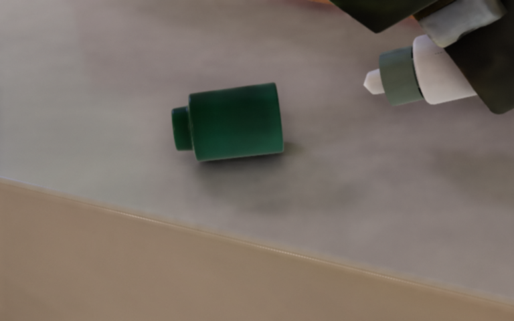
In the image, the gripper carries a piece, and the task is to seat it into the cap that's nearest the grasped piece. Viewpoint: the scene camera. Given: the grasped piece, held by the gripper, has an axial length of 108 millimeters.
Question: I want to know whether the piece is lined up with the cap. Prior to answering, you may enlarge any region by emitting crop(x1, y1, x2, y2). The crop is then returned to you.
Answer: crop(200, 0, 490, 290)
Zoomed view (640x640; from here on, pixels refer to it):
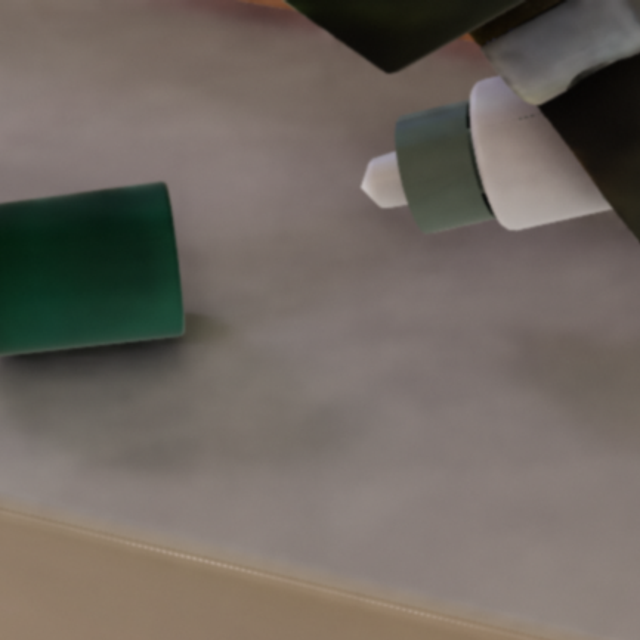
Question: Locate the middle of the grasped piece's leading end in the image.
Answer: (360, 187)
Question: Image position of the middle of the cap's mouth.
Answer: (175, 258)
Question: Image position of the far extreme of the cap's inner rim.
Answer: (173, 258)
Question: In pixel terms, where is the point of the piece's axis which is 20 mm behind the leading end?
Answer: (523, 149)
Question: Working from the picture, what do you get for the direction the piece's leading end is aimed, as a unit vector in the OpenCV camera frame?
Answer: [-0.92, 0.20, 0.34]
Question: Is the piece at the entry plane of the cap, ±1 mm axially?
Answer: no
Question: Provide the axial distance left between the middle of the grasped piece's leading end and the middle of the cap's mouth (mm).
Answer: 23 mm
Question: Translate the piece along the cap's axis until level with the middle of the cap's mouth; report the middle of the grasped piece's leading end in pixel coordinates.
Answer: (169, 210)
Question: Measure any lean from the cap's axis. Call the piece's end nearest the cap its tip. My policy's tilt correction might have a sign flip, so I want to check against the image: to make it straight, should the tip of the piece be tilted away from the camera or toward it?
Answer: The tip should be tilted toward the camera.
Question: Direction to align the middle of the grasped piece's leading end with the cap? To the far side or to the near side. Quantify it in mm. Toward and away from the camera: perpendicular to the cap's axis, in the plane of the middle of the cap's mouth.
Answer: Unclear from this view: somewhere between 10 mm to the near side and 13 mm to the far side. A closer look or another angle would help.
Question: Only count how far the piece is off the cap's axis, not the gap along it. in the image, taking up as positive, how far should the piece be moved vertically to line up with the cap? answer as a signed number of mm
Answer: -6 mm
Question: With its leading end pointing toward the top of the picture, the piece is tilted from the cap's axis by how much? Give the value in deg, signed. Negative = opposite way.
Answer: -6
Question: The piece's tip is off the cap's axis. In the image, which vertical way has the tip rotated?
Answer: Down
